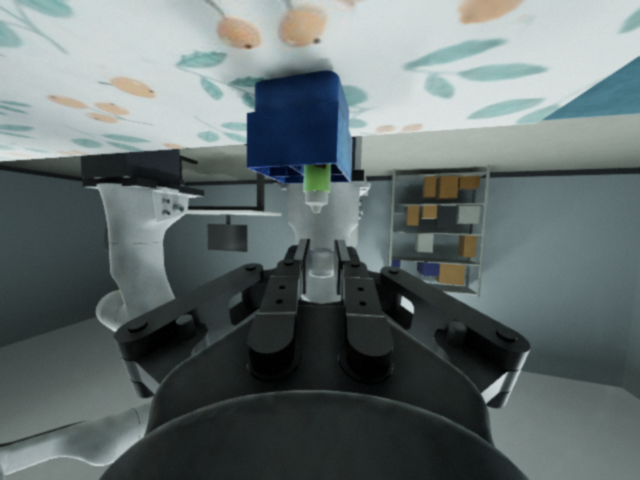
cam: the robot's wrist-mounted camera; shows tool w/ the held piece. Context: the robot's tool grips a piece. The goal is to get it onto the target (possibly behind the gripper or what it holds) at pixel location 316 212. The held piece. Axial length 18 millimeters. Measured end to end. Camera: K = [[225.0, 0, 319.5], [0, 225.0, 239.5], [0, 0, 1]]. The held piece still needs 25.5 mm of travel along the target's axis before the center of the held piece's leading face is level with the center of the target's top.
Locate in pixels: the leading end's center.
[321, 249]
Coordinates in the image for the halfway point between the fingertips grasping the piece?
[322, 256]
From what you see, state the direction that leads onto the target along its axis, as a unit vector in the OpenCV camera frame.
[0.02, -1.00, -0.08]
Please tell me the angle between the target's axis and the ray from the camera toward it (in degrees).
87.5 degrees
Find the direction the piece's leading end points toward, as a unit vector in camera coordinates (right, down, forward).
[0.02, -1.00, -0.09]
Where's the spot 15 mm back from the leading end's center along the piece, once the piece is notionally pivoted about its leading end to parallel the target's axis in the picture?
[321, 270]
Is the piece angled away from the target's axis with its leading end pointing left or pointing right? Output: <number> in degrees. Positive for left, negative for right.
0.0
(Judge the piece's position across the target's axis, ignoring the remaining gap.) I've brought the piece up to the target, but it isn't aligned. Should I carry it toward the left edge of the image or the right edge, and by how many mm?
The left edge, 4.6 mm
